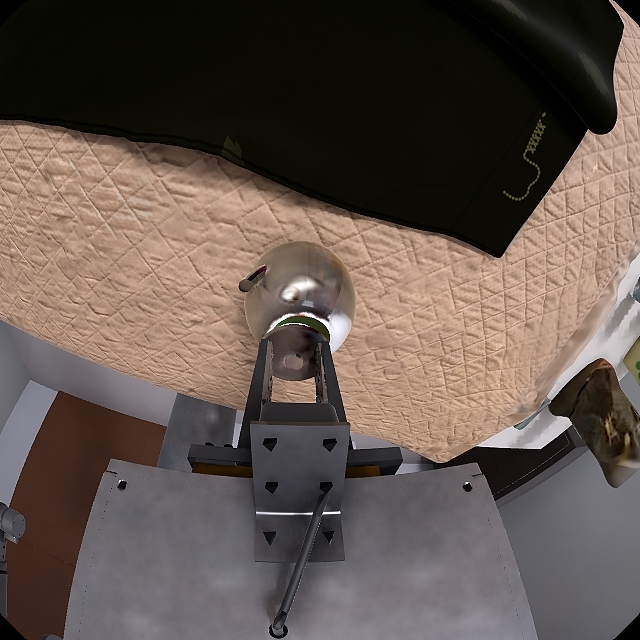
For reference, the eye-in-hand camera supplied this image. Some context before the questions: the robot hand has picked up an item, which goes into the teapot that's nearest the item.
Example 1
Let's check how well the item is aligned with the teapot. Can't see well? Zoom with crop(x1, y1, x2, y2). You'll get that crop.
crop(190, 260, 340, 410)
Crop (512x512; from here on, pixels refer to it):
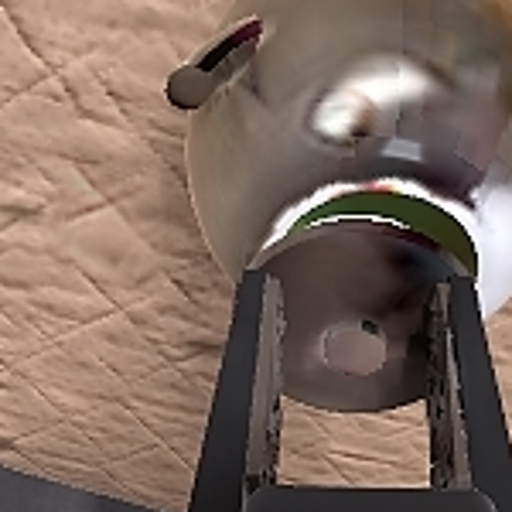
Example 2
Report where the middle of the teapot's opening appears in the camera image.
(377, 270)
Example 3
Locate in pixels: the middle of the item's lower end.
(356, 290)
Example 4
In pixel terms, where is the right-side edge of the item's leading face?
(449, 290)
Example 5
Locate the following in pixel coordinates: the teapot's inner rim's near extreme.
(378, 189)
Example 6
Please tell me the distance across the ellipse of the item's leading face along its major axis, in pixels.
185 px
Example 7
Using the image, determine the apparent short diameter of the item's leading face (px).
143 px
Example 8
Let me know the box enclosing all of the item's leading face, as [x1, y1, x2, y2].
[264, 214, 448, 358]
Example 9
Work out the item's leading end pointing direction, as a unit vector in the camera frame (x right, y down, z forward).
[-0.06, -0.57, 0.82]
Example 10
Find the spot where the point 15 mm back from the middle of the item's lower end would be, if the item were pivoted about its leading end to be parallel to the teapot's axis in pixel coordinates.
(355, 348)
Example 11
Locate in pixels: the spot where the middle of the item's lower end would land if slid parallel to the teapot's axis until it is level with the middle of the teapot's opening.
(356, 270)
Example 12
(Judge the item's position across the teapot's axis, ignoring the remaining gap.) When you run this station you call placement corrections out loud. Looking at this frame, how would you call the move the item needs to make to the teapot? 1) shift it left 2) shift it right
2
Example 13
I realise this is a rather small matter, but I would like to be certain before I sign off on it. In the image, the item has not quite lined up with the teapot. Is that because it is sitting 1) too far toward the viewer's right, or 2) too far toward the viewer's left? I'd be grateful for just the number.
2
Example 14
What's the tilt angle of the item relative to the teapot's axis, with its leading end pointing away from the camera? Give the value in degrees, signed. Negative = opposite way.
+4
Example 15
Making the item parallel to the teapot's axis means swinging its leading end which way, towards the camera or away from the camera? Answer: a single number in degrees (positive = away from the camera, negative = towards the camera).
-4
